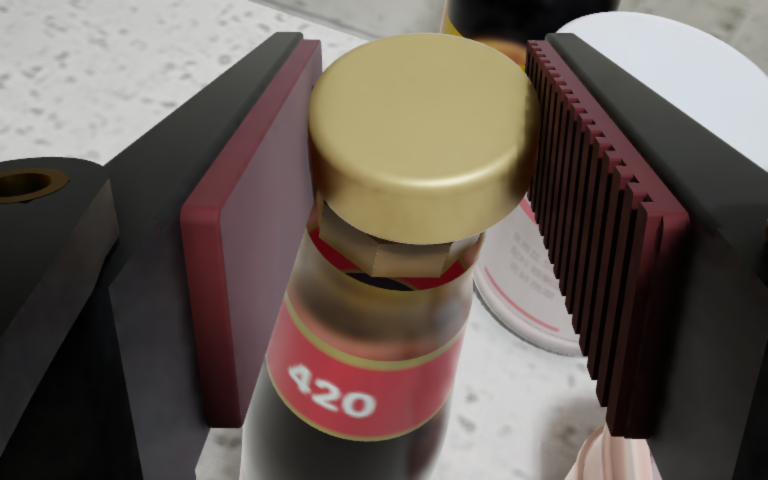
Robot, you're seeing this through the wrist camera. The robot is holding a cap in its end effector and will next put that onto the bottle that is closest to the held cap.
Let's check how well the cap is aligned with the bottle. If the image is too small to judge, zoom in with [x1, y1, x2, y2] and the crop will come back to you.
[230, 0, 580, 350]
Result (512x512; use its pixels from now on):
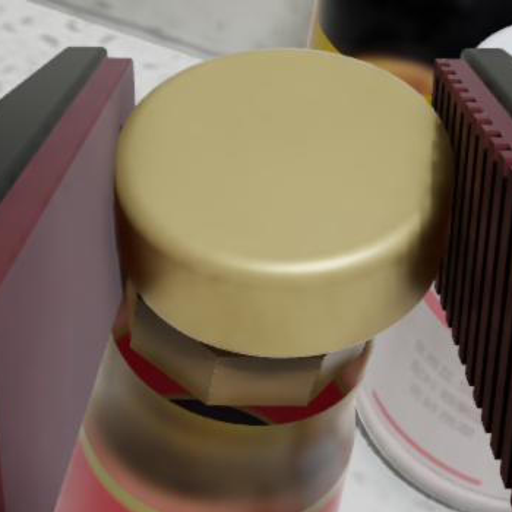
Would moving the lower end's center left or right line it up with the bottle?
Left
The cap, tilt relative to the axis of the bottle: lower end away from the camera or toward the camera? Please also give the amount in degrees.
2° away
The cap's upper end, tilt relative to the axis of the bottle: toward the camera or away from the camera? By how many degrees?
2° toward
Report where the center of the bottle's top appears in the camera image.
(255, 262)
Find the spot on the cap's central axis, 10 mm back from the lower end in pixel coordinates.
(282, 161)
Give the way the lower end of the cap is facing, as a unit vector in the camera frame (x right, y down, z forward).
[0.02, 0.63, 0.78]
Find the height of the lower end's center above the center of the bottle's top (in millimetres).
4.8
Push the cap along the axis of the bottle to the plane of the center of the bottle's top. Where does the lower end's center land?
(272, 265)
